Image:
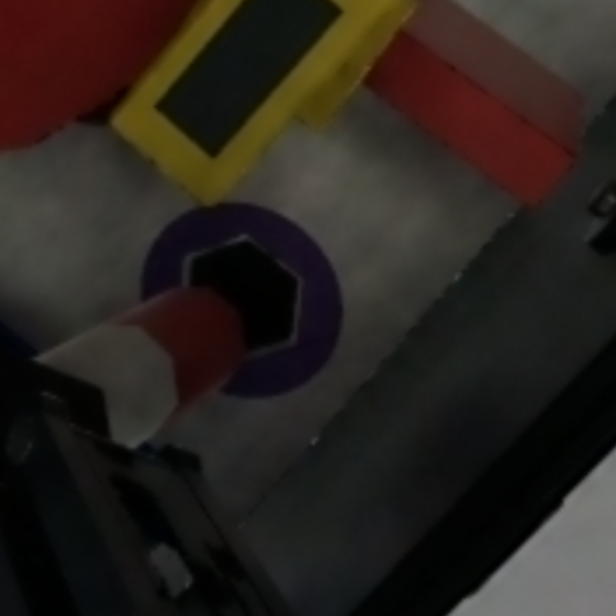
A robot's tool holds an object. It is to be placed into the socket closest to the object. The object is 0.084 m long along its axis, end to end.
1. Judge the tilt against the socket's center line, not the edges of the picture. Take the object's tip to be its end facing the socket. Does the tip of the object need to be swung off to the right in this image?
No.
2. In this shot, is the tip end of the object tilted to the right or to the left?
It's tilted to the right.
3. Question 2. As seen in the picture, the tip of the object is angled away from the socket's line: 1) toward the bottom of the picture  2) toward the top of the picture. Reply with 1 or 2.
1
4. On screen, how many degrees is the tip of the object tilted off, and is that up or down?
5°, down
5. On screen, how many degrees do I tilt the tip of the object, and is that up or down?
5°, up
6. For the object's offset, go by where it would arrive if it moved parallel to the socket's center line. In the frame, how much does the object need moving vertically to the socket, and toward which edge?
3.1 mm, toward the top edge
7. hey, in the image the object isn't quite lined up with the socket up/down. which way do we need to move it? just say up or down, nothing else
up
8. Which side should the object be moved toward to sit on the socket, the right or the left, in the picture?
right
